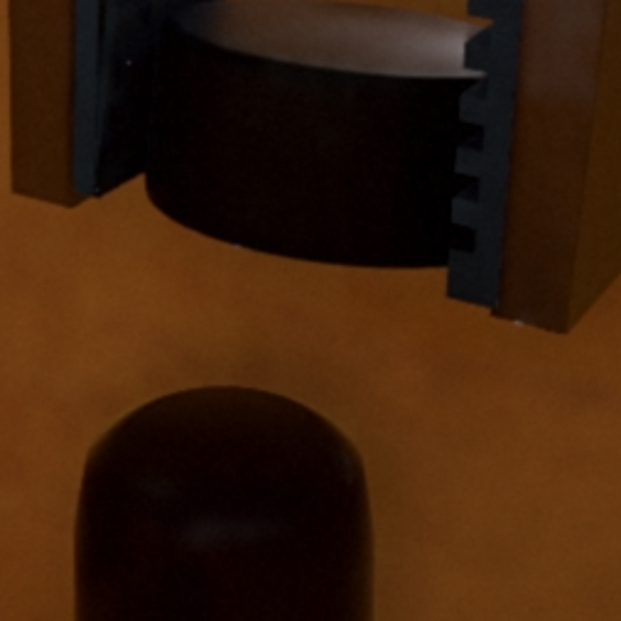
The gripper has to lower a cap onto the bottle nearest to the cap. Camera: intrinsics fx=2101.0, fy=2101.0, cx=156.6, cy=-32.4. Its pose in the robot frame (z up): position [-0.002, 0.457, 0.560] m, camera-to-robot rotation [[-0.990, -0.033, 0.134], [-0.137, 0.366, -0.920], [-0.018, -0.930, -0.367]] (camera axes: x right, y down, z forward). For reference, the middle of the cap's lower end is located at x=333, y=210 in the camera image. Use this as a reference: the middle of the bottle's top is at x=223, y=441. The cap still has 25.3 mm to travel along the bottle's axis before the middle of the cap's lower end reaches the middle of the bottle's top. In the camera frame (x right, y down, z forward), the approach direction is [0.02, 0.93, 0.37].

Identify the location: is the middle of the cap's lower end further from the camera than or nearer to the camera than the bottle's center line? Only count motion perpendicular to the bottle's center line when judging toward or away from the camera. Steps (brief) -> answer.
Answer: Bottom at x=333, y=210, bottle at x=223, y=441
Gap along the axis ≈ 25.3 mm
Pushed straight on, it lands at x=329, y=468
Its miss has a component of 25.3 px nearer to the camera
Scale that way ≈ 6.63 px/mm
Offset = 25.3 / 6.63 = 3.8 mm
=> nearer

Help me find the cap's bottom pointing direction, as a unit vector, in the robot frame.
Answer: [0.08, 0.22, -0.97]

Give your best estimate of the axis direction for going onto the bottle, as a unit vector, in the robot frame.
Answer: [0.00, 0.00, -1.00]

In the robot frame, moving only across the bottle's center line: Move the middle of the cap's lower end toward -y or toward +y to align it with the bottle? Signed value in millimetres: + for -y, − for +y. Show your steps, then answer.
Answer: Move to the right ≈ -9.3 mm, along [-1.00, -0.08, 0.00]
Move further from the camera ≈ 3.8 mm, along [0.08, -1.00, 0.00]
y: -9.3 × -0.08 + 3.8 × -1.0 = -3.1 mm
=> 3.1

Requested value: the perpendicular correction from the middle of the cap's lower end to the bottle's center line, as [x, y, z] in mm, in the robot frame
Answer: [9.6, -3.0, 0.0]

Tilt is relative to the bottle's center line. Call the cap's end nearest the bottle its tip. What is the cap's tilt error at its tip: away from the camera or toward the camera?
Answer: The tip is off by 12° toward the camera.

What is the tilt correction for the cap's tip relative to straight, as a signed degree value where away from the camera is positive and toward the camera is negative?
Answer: +12°

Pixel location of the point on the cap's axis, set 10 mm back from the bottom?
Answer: x=345, y=92

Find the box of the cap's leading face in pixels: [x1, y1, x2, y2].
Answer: [144, 158, 524, 271]

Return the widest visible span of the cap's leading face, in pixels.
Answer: 383

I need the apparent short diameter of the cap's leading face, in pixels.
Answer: 104

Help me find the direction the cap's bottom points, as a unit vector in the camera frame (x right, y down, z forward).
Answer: [-0.09, 0.98, 0.17]
